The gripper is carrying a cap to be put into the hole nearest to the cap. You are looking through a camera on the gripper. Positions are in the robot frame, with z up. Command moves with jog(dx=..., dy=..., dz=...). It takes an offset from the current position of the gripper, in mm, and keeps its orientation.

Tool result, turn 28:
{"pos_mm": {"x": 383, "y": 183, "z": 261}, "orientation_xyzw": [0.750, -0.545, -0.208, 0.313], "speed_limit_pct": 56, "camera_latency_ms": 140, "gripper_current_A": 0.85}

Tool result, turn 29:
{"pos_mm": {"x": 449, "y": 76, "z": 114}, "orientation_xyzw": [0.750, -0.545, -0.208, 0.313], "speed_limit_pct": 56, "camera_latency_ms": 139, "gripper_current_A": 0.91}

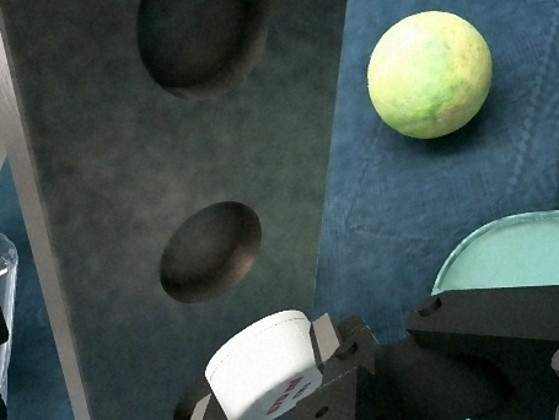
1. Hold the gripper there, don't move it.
jog(dx=0, dy=0, dz=0)

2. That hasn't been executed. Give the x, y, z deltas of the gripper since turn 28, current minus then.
{"x": 66, "y": -107, "z": -147}
